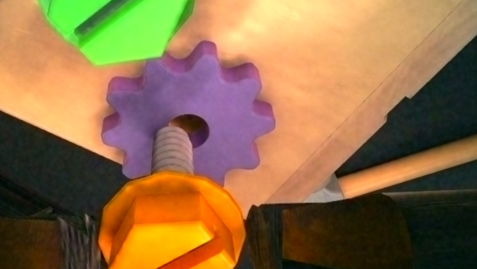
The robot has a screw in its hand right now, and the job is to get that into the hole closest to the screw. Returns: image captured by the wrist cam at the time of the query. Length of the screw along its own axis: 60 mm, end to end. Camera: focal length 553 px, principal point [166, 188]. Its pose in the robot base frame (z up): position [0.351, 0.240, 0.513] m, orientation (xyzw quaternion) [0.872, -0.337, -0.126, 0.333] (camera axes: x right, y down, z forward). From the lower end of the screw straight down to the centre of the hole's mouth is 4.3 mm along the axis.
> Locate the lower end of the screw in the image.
[171, 141]

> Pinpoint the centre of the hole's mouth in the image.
[187, 132]

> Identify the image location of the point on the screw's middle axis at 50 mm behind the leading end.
[170, 240]

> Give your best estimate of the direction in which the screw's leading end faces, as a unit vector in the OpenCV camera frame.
[0.01, -0.52, 0.85]

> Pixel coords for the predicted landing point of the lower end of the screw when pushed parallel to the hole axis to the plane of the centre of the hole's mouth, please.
[171, 132]

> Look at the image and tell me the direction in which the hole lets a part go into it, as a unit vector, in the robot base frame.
[0.00, 0.00, -1.00]

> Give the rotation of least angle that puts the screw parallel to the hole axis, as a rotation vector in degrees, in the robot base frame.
[8, -6, 0]

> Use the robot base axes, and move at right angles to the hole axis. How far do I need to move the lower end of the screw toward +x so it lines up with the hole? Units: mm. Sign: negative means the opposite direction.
4

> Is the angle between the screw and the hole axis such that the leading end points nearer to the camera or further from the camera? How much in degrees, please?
Further, 10.1 degrees
